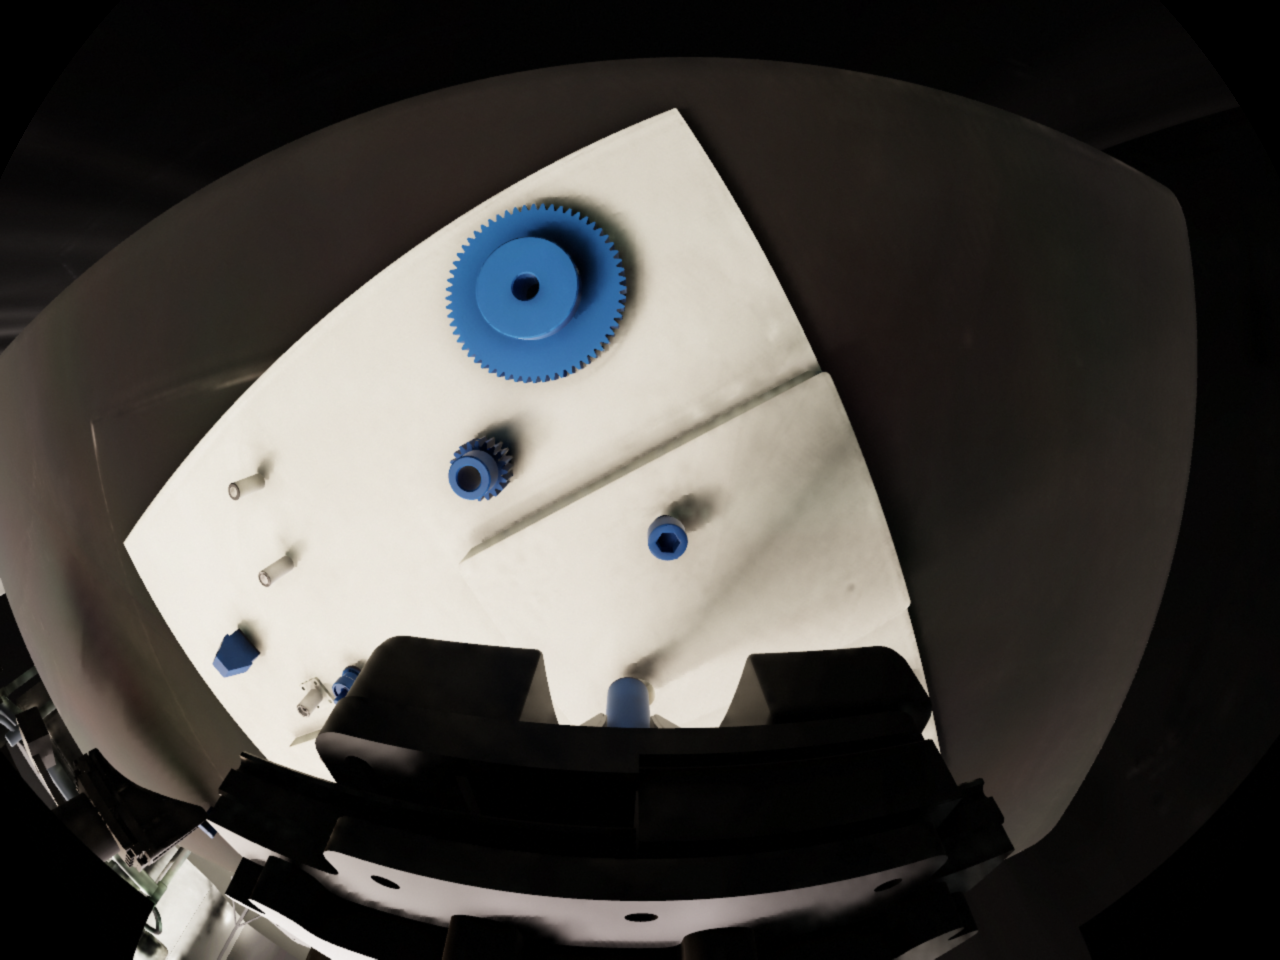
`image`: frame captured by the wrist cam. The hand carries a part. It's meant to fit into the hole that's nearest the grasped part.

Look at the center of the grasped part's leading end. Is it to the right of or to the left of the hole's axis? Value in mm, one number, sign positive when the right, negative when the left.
-2

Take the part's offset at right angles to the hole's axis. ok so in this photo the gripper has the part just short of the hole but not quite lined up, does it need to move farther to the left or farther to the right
farther to the right

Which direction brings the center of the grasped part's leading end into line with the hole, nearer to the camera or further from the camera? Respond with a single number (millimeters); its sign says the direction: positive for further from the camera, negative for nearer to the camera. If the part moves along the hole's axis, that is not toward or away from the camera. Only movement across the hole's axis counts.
6

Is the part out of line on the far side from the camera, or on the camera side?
On the camera side, 6 mm.

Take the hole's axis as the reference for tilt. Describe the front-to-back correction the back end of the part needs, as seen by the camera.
Leaning away from the camera

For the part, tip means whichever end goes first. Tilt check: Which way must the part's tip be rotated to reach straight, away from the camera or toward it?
The tip must be rotated 9° toward the camera.
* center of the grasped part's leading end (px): [627, 694]
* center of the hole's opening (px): [634, 695]
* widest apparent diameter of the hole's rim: 42 px
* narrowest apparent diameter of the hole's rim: 32 px
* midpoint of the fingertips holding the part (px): [626, 723]
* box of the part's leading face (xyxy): [607, 676, 648, 711]
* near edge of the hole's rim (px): [634, 678]
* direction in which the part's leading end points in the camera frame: [-0.02, -0.08, 1.00]
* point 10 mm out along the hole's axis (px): [634, 710]
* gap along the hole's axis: 7 mm
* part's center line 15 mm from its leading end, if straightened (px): [627, 719]
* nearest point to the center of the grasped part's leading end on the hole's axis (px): [634, 706]
